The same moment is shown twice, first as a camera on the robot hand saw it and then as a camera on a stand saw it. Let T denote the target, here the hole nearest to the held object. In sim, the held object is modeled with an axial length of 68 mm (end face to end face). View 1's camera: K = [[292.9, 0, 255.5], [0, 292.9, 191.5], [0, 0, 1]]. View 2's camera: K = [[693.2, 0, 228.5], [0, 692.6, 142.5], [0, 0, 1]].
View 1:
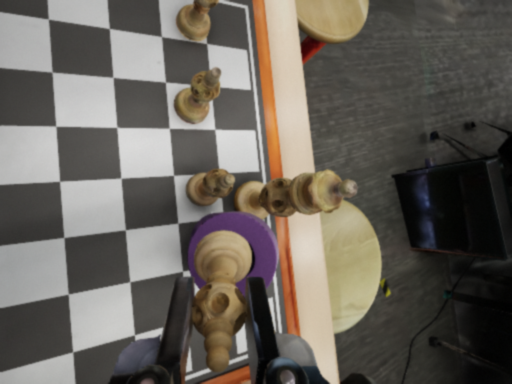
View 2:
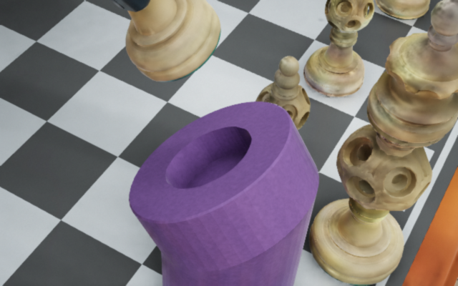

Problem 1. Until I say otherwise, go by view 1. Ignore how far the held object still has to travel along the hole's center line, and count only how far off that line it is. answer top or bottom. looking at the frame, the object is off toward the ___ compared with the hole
top
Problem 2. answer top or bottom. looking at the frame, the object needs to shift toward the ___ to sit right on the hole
bottom
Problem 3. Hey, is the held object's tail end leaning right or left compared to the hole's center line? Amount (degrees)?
Right, 11°
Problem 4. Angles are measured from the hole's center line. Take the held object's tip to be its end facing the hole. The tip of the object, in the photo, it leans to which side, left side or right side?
left
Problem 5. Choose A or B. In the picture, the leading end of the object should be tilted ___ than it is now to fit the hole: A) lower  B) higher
A
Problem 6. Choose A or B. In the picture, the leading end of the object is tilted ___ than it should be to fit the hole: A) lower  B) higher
B
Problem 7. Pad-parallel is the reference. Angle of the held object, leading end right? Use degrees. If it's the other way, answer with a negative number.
2
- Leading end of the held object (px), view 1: (223, 253)
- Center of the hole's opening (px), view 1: (230, 258)
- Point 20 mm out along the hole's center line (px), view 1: (223, 265)
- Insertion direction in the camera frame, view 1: [0.14, 0.02, 0.99]
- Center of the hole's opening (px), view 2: (207, 156)
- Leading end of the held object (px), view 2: (180, 44)
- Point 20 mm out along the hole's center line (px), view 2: (177, 108)
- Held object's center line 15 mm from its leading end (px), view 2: (153, 14)
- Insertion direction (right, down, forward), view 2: [0.45, 0.76, 0.47]
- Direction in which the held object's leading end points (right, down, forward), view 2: [0.47, 0.48, 0.74]
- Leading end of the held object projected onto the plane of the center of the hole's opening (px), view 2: (234, 137)
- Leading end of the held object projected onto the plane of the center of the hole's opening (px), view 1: (237, 243)
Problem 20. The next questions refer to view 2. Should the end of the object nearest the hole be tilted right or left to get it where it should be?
left
